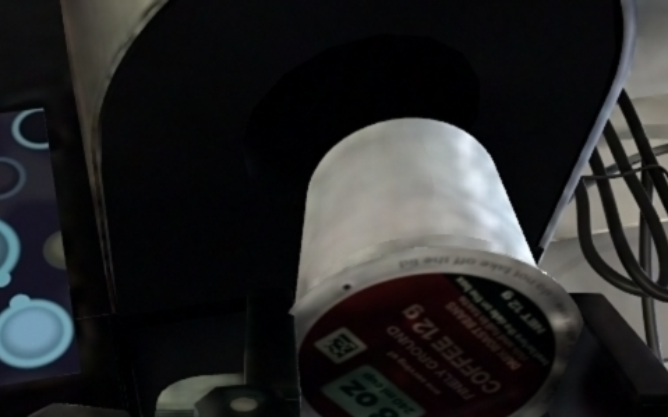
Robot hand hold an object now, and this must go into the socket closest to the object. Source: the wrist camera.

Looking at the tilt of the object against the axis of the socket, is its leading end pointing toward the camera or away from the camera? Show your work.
If it were straight, the object would be seen about 55° from end-on
It's seen about 39° from end-on
Its back end leans 55 - 39 = 16° toward the camera, so its leading end points away from the camera
Answer: away

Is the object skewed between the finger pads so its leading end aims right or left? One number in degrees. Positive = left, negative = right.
-1

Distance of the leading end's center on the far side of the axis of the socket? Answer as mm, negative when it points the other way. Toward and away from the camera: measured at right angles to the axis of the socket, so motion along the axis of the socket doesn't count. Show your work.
Leading end at (400, 189), socket at (362, 127)
Gap along the axis ≈ 33.5 mm
Pushed straight in, it lands at (353, 68)
Its miss has a component of 58.3 px toward the camera
Scale that way ≈ 3.0 px/mm
Offset = 58.3 / 3.0 = 19.4 mm
Answer: -19.4
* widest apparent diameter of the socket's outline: 248 px
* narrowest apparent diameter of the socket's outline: 156 px
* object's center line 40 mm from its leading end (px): (421, 342)
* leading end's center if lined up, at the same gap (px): (406, 244)
